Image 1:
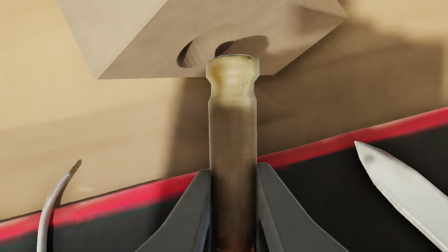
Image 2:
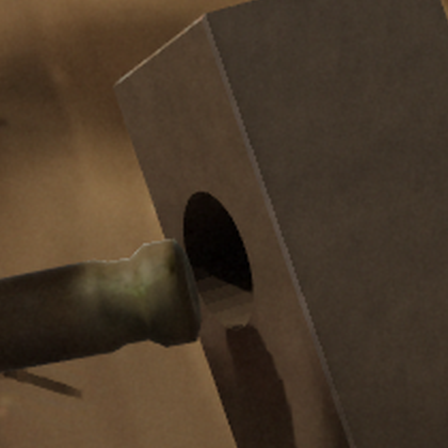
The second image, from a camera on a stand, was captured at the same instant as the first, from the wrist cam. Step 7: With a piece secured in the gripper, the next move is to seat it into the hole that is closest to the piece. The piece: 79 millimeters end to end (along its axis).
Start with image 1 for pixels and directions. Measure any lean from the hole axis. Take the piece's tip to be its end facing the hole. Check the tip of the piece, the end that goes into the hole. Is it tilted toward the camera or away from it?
Toward the camera

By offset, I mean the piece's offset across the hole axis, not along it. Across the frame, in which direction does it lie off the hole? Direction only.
right

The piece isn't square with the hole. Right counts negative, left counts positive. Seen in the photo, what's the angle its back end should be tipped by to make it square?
-26°

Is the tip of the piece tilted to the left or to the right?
The tip is tilted to the right.
